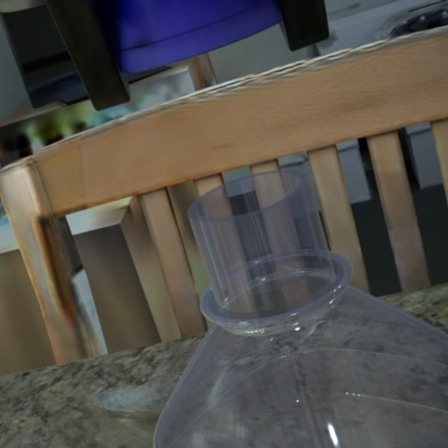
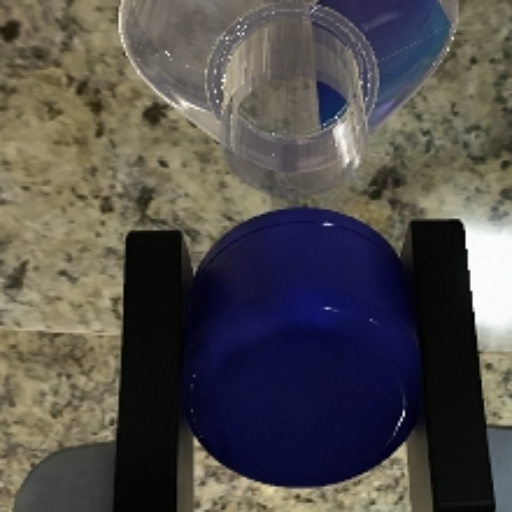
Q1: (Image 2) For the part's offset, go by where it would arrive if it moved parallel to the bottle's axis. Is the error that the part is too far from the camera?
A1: Yes

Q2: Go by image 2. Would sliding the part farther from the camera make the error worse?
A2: Yes

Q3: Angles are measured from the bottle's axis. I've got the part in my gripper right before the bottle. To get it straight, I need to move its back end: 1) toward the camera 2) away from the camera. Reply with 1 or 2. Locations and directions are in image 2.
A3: 2

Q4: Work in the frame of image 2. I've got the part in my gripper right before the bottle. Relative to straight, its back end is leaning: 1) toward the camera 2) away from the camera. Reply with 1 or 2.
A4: 1

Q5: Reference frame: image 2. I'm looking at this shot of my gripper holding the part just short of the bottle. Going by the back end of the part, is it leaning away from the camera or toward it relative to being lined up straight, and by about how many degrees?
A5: Toward the camera, 2°
